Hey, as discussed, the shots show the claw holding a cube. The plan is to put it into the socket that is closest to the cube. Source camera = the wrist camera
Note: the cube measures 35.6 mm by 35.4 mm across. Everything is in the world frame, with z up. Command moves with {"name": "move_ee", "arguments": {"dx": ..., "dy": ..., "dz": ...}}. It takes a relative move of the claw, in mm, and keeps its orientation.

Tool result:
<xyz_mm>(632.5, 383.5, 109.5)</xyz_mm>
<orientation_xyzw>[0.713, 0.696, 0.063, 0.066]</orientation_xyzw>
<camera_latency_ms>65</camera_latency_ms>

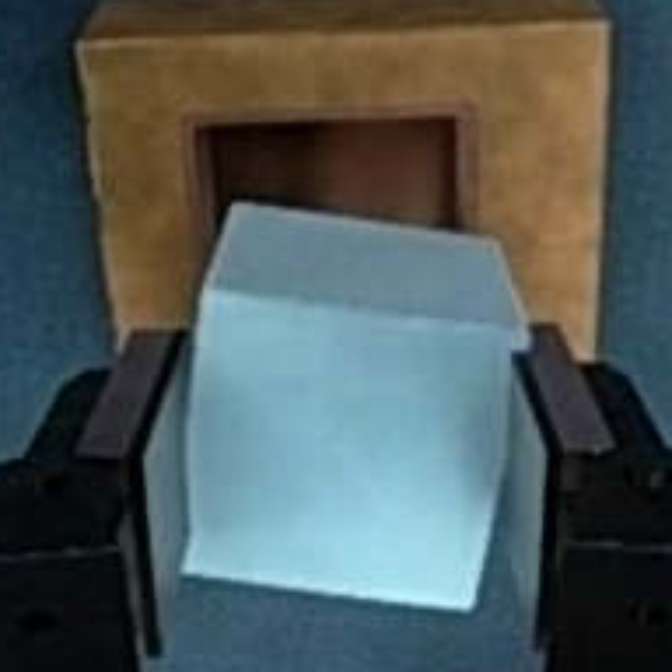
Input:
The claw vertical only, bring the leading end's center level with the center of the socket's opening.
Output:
{"name": "move_ee", "arguments": {"dx": 0.0, "dy": 0.0, "dz": -14.6}}

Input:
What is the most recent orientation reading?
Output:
[0.713, 0.696, 0.063, 0.066]
